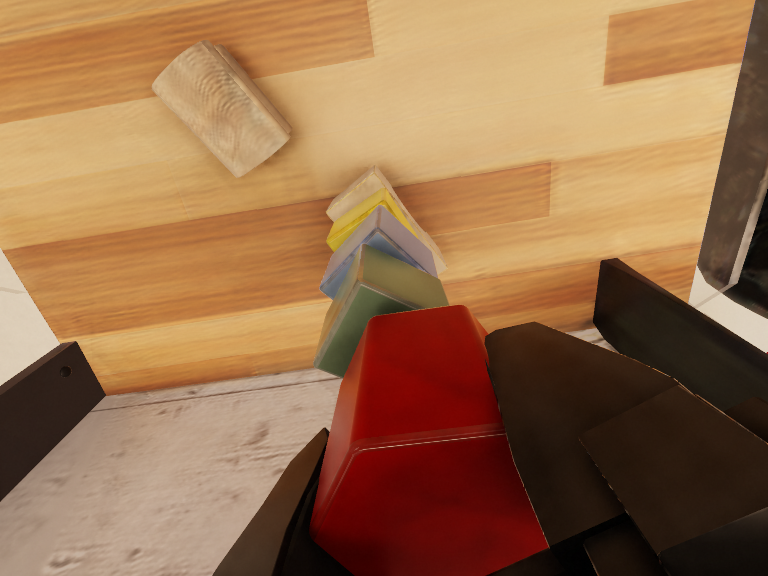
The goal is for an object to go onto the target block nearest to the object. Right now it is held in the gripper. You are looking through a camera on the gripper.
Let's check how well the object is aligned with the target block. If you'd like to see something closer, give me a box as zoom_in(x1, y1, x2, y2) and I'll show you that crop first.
zoom_in(230, 206, 600, 576)
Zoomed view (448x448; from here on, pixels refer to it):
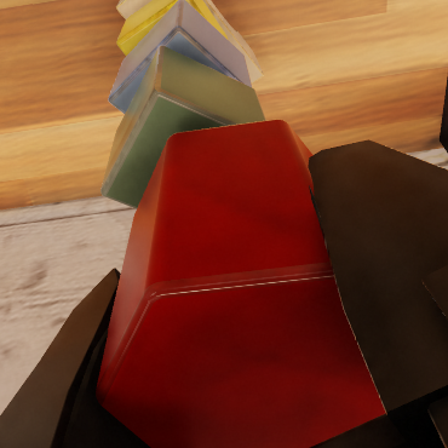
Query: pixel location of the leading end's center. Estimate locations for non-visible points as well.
(236, 205)
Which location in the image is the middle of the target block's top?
(185, 171)
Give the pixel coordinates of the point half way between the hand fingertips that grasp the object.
(243, 263)
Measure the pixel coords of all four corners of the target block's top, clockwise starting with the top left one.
(154, 87), (278, 143), (211, 241), (97, 197)
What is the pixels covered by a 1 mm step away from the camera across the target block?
3.9
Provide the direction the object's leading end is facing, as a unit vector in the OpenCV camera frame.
[0.01, -0.36, 0.93]
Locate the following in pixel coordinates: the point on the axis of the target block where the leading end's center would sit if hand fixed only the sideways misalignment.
(186, 189)
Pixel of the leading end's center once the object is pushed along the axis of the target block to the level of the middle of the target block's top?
(232, 186)
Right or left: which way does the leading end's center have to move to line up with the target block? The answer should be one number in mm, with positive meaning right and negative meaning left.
-9.8
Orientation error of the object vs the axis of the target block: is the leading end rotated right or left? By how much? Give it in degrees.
Right, 1 deg
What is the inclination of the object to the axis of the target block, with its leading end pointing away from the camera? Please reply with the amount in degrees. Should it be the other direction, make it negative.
3
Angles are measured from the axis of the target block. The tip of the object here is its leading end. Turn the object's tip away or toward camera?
toward
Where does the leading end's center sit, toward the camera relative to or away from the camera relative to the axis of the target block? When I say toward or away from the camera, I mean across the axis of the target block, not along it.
Away
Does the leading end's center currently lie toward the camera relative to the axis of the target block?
No
